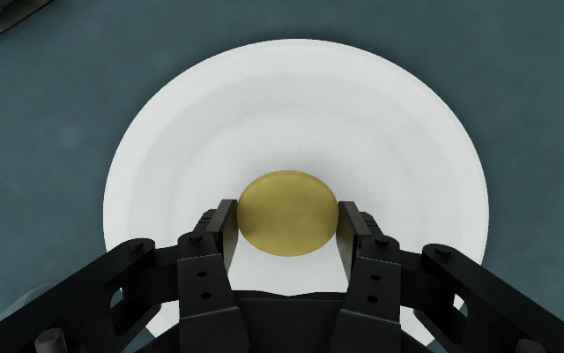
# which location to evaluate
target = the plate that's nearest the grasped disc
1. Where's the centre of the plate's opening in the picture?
[295, 246]
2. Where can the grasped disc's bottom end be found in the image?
[287, 212]
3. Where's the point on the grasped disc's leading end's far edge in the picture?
[289, 249]
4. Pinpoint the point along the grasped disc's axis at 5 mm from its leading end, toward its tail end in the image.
[287, 218]
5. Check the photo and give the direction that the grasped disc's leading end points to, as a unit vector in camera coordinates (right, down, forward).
[0.02, -0.52, 0.85]
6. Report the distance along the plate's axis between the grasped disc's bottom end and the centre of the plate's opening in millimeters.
7.5 mm
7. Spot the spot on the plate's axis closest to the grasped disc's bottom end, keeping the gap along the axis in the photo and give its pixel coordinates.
[295, 253]
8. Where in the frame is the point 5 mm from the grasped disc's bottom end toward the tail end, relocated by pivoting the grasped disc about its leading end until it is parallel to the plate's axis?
[287, 216]
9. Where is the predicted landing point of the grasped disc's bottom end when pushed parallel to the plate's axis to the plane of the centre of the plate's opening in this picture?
[287, 206]
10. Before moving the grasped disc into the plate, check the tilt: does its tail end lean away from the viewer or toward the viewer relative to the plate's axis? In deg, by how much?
Away, 15 degrees
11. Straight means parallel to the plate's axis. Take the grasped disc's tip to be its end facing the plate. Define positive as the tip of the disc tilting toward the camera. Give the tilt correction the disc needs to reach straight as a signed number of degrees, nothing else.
-15
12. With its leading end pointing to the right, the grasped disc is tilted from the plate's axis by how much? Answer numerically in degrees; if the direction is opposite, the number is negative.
1
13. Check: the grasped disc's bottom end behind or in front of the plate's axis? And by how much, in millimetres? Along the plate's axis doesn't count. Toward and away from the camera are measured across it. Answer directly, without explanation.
In front, 22.7 mm
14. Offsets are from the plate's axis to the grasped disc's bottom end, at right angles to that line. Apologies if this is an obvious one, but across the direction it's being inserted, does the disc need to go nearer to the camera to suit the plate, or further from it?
further
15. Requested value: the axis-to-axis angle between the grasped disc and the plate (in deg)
15 degrees
